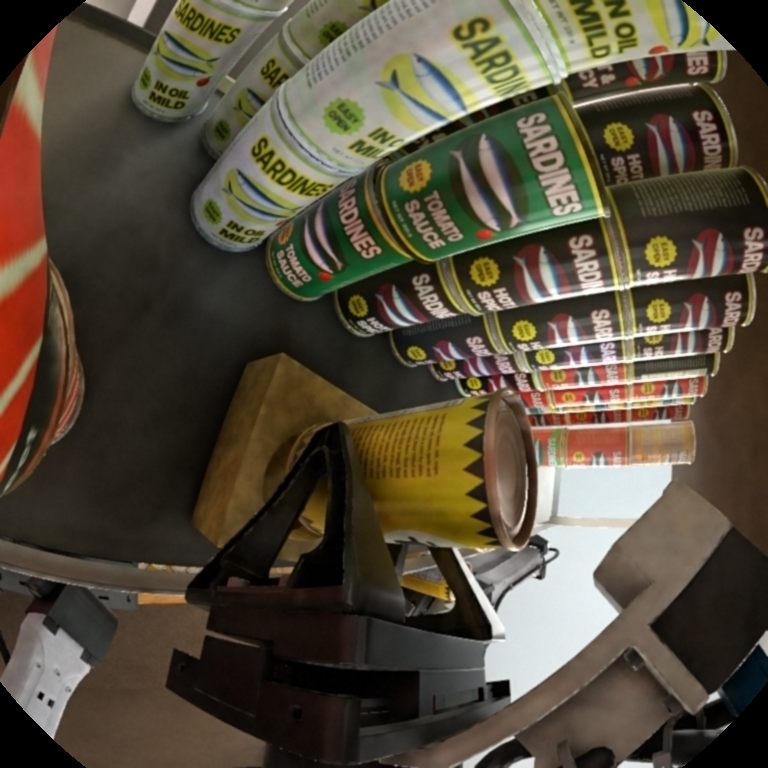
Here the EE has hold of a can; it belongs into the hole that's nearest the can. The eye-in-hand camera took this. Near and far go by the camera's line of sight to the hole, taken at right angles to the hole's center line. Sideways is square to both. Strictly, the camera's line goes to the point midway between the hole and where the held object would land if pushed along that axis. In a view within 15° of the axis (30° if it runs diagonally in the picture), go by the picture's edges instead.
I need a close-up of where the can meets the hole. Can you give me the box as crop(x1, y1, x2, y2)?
crop(170, 290, 600, 720)
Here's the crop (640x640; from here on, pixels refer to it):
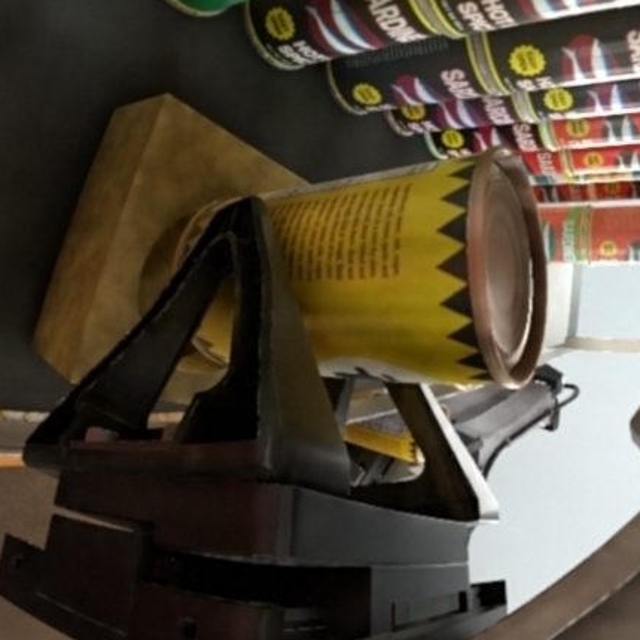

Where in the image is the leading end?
[240, 281]

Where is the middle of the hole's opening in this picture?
[211, 293]

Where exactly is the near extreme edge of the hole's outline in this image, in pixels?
[139, 276]

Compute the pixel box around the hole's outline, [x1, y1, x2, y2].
[137, 209, 272, 373]

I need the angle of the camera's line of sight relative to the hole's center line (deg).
38

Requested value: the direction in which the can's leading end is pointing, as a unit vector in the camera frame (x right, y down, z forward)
[-0.79, 0.20, 0.58]

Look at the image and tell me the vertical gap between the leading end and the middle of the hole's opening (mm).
9

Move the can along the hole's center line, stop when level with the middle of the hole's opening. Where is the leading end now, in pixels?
[222, 278]

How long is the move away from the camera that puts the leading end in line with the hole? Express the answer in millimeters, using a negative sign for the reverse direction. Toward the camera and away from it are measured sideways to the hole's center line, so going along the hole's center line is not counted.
-3

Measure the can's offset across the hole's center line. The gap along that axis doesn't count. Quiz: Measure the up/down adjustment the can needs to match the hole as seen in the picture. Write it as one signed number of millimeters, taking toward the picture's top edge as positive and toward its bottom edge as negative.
-6 mm

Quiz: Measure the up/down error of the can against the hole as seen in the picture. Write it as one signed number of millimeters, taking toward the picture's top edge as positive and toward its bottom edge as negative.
+6 mm

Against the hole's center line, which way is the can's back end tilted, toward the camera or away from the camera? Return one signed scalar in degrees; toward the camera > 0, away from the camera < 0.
-1
